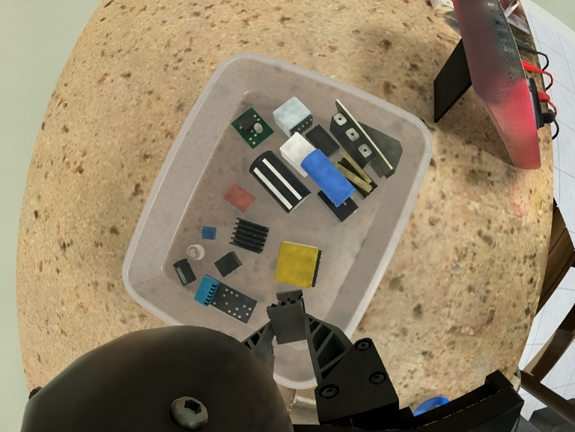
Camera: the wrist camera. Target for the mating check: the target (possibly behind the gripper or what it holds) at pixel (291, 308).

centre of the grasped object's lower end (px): [288, 320]
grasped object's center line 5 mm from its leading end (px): [288, 325]
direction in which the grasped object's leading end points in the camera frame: [0.00, -0.21, 0.98]
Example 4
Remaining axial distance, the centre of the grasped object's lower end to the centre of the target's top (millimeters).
Hard to tell at this size: about 37 to 59 mm. A closer look would settle it.
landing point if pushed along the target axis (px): [293, 301]
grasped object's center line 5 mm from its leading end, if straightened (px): [288, 323]
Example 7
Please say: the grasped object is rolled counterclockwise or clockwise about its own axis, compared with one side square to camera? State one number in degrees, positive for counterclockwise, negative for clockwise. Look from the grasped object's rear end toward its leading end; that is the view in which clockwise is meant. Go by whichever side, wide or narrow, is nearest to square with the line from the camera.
13
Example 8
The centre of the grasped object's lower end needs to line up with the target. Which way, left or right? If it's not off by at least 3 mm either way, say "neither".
neither
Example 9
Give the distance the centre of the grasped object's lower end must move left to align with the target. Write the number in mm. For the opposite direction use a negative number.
0
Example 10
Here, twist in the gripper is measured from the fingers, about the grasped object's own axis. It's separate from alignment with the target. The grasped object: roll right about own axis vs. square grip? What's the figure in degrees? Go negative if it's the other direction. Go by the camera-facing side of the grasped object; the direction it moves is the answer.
2
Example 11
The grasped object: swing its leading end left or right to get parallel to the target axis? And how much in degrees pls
8 deg right
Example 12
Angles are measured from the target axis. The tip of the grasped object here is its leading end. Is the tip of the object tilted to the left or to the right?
The tip is tilted to the left.
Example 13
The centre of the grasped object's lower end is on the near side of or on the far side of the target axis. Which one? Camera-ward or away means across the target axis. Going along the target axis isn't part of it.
near side
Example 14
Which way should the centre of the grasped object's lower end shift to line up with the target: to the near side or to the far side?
far side
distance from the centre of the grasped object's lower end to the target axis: 5 mm
